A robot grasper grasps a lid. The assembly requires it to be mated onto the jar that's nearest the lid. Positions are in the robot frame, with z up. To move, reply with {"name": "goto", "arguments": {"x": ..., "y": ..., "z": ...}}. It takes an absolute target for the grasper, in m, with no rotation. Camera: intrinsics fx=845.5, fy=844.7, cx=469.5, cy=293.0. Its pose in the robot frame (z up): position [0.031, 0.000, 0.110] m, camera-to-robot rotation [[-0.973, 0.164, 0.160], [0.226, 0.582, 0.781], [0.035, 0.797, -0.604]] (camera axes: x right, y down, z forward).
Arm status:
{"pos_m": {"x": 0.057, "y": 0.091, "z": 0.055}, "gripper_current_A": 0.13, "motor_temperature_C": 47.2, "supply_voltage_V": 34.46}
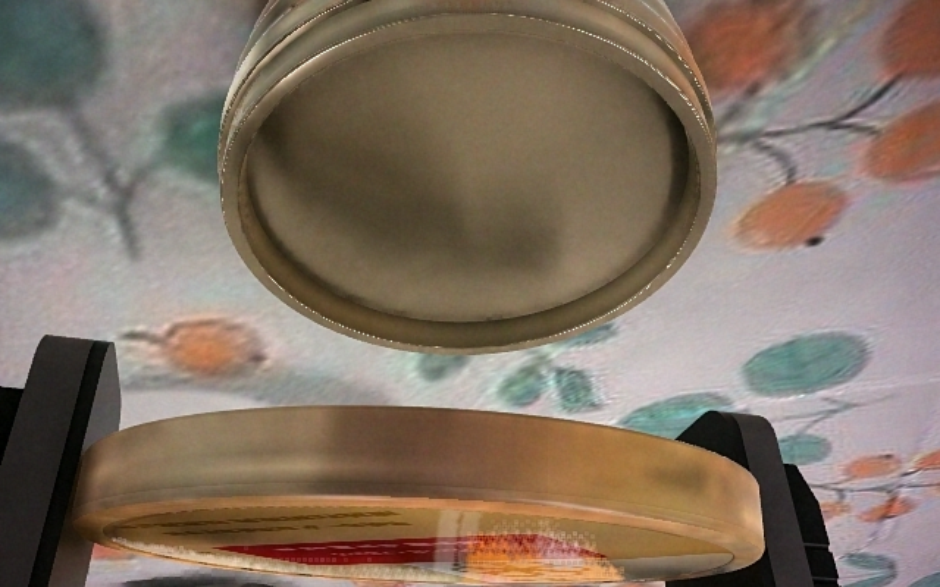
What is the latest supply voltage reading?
34.46 V

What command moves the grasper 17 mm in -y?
{"name": "goto", "arguments": {"x": 0.057, "y": 0.074, "z": 0.055}}

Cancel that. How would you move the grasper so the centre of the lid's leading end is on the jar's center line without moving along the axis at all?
{"name": "goto", "arguments": {"x": 0.050, "y": 0.092, "z": 0.055}}
